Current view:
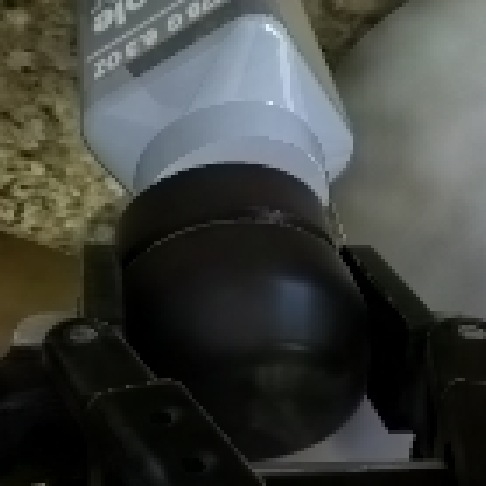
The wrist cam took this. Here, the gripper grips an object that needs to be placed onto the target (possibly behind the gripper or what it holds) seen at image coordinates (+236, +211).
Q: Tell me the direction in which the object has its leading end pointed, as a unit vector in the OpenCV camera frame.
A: [-0.06, -0.73, 0.68]
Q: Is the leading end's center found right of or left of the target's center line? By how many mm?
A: 4.7 mm left
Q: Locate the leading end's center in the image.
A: (219, 237)
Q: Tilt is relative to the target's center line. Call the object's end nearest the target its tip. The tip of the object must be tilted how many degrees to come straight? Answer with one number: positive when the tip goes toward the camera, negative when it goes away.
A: -2°
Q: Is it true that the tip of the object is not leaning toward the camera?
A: No
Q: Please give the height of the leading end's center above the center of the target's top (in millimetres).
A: 3.6
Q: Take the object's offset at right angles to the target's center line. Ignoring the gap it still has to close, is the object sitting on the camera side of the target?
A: No
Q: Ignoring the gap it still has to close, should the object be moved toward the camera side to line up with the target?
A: Yes
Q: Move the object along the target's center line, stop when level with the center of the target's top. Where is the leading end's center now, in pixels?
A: (217, 225)
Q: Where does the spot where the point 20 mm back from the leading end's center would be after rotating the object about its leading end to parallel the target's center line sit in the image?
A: (233, 310)
